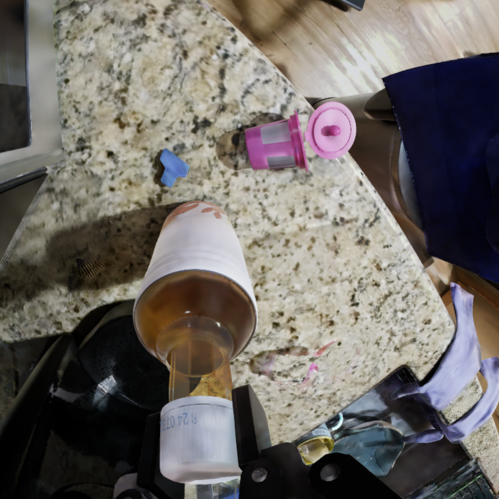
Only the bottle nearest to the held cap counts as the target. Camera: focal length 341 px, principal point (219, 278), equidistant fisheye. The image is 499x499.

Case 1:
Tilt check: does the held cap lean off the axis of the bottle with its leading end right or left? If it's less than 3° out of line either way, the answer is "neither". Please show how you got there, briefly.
Leading end at (200, 414)
20 mm back along its center line: (203, 463)
If it were straight, that would be at (201, 456)
The difference has a component of 1.1 px right
At about 2.9 px/mm, that's 1.1 / 2.9 = 0.4 mm
Its tail end leans asin(0.4 / 20) = 1° that way, so its leading end points left
=> neither
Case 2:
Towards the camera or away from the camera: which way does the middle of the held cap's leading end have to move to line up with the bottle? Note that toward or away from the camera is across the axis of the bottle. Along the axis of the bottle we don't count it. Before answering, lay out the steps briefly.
Leading end at (200, 414), bottle at (200, 398)
Gap along the axis ≈ 4.1 mm
Pushed straight on, it lands at (200, 406)
Its miss has a component of 8.7 px away from the camera
Scale that way ≈ 1.76 px/mm
Offset = 8.7 / 1.76 = 4.9 mm
=> towards
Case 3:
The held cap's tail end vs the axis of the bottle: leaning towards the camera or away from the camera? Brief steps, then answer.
Leading end at (200, 414)
20 mm back along its center line: (203, 463)
If it were straight, that would be at (201, 456)
The difference has a component of 8.2 px away from the camera
At about 1.55 px/mm, that's 8.2 / 1.55 = 5.3 mm
Its tail end leans asin(5.3 / 20) = 15° that way, so its leading end points towards the camera
=> away
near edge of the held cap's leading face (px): (200, 394)
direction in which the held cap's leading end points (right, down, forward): [-0.07, -0.65, 0.75]
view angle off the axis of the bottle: 46°
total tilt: 15°
